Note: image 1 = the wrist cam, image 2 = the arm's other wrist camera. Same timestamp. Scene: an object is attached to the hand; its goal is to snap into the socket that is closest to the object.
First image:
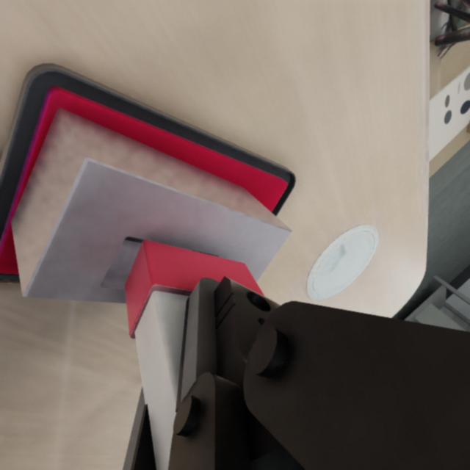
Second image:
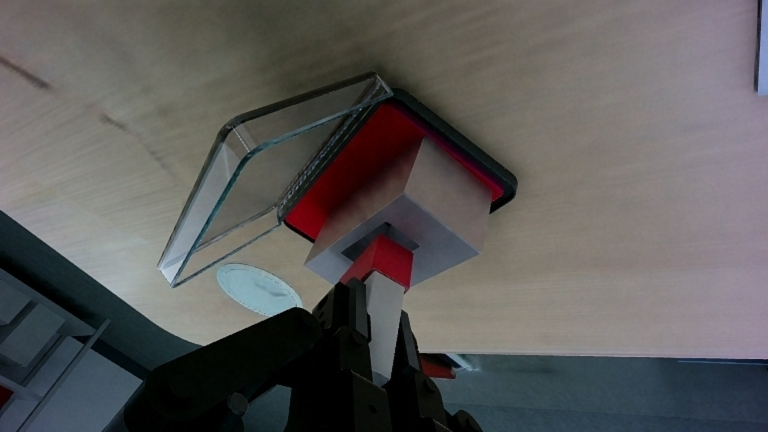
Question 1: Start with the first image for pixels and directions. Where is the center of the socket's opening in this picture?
(165, 270)

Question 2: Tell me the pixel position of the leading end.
(187, 274)

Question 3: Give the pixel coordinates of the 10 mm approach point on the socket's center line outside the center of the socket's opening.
(176, 289)

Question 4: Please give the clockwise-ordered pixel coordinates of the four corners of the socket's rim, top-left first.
(126, 235), (220, 256), (194, 296), (99, 287)

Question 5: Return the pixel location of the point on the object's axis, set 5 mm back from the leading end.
(191, 283)

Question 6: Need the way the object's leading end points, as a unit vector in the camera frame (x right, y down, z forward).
[-0.32, -0.50, 0.81]

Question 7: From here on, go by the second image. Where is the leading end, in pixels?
(375, 267)

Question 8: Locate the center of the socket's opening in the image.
(378, 249)

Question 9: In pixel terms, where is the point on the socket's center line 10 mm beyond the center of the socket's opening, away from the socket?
(371, 266)

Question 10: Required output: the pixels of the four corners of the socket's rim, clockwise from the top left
(340, 252), (386, 221), (420, 246), (371, 274)

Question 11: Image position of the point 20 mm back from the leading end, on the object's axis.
(368, 299)

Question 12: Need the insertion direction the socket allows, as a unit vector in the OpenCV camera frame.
[0.28, -0.71, 0.64]

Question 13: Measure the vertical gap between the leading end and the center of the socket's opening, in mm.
5.9 mm

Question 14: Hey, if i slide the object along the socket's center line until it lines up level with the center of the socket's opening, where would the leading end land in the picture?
(378, 257)

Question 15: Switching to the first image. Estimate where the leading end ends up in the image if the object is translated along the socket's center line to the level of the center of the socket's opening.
(180, 263)

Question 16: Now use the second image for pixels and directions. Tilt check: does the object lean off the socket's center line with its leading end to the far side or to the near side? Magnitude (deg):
Far side, 13°

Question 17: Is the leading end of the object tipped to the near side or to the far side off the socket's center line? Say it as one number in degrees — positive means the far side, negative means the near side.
13

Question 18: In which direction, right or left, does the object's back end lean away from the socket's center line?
Right

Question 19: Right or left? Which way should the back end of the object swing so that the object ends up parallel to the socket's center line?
Left

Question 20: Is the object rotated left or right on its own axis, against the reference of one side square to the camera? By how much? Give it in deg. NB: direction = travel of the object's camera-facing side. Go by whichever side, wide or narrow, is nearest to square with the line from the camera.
Right, 24°

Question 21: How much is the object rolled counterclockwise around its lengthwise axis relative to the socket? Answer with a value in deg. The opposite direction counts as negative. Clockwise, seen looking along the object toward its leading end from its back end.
7

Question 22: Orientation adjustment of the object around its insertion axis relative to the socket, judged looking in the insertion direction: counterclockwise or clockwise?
clockwise

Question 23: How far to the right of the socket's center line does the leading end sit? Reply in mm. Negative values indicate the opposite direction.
1.4

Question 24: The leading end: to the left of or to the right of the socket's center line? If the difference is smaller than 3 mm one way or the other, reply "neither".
neither

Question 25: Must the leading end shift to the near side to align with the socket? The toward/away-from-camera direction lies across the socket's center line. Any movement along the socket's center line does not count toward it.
Yes

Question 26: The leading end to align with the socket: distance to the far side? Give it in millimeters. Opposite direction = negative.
-5.6
